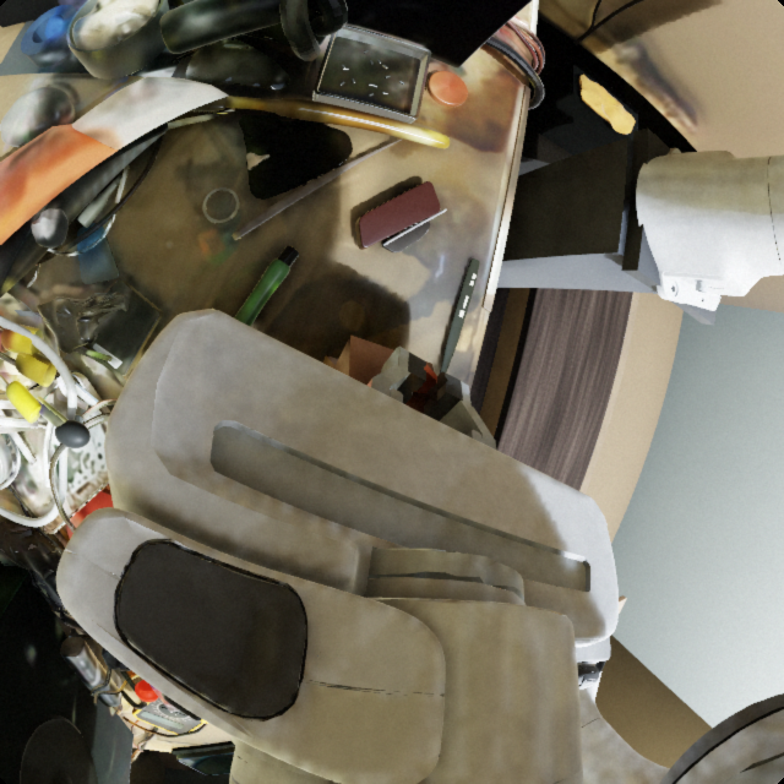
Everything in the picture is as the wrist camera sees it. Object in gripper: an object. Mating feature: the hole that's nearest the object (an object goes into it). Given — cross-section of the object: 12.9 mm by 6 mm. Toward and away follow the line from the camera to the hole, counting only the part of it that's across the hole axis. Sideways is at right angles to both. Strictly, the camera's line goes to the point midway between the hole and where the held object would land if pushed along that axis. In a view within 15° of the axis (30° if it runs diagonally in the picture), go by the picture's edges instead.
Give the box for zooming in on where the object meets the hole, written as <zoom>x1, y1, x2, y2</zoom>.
<zoom>360, 340, 490, 470</zoom>
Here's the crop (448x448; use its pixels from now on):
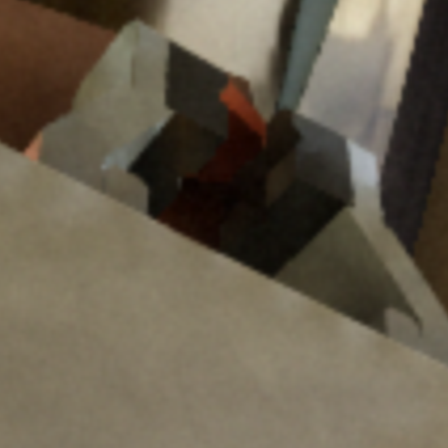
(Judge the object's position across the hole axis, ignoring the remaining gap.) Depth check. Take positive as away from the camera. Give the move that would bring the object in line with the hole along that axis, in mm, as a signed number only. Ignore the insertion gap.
-2
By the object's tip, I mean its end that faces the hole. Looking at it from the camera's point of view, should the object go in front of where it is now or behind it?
front
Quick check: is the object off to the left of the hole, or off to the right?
It's off to the left.
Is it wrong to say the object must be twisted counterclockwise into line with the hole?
No
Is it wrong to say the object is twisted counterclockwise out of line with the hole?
Yes
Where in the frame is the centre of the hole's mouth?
(208, 202)
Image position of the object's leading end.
(192, 159)
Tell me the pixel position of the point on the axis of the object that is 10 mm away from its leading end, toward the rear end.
(228, 113)
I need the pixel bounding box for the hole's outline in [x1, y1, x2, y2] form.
[160, 171, 256, 234]
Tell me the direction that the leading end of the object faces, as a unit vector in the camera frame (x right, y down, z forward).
[-0.46, 0.63, 0.62]
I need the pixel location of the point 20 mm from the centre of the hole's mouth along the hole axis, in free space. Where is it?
(281, 106)
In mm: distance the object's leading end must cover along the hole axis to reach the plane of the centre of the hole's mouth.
3 mm
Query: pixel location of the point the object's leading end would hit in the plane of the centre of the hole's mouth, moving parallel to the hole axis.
(182, 173)
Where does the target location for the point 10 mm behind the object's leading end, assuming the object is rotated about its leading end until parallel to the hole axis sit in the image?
(227, 111)
